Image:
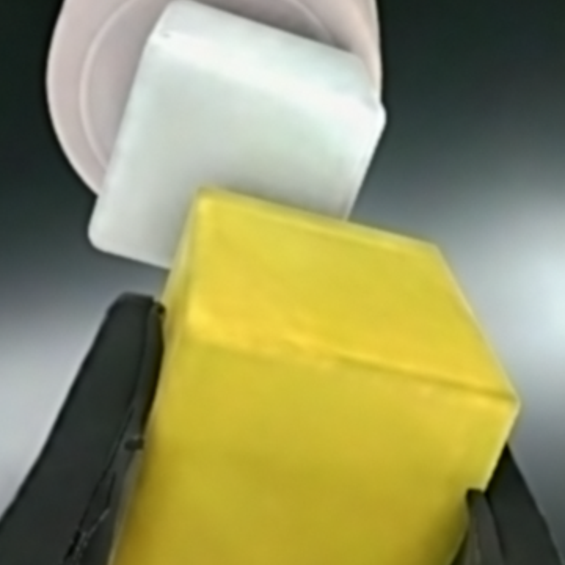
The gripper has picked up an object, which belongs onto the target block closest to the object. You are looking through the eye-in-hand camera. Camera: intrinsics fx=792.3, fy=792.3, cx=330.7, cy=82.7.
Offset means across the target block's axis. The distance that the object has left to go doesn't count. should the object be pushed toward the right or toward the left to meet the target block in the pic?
toward the left
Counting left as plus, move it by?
5.9 mm
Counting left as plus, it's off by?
-5.9 mm
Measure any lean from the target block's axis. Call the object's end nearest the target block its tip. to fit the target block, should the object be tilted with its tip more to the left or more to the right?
right
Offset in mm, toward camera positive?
-20.2 mm
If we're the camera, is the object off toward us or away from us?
away from us
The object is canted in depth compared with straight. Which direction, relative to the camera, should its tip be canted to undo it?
Toward the camera
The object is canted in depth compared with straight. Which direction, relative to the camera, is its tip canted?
Away from the camera
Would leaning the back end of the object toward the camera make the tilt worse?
Yes
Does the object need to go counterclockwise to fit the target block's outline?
No
